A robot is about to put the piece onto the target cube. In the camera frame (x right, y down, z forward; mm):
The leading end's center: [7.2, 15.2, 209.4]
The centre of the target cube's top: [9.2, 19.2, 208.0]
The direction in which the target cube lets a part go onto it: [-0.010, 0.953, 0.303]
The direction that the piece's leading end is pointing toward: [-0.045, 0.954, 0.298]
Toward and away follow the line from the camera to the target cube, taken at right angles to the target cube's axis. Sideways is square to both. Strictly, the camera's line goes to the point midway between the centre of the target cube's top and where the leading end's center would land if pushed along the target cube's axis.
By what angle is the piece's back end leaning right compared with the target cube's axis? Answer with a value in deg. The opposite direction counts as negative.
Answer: 2
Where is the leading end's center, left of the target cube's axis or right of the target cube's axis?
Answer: Left
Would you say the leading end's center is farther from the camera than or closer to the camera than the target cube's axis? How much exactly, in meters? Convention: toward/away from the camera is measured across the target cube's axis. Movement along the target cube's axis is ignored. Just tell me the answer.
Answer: Farther, 0.0024 m
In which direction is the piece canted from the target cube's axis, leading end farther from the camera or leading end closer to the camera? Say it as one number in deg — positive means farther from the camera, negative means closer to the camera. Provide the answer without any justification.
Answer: 0
